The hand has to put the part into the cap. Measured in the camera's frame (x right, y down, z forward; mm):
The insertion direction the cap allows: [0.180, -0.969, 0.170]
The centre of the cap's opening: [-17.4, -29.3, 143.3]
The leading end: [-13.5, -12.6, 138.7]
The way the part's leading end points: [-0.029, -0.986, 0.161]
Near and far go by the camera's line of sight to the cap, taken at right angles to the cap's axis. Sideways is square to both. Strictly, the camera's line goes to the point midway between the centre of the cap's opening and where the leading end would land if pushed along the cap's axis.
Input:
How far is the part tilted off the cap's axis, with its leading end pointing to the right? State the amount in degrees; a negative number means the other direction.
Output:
-12

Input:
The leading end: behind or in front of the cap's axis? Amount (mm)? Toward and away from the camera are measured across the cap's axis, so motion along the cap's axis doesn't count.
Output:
in front, 2.8 mm

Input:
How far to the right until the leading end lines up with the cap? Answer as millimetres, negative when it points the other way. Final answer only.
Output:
-6.6
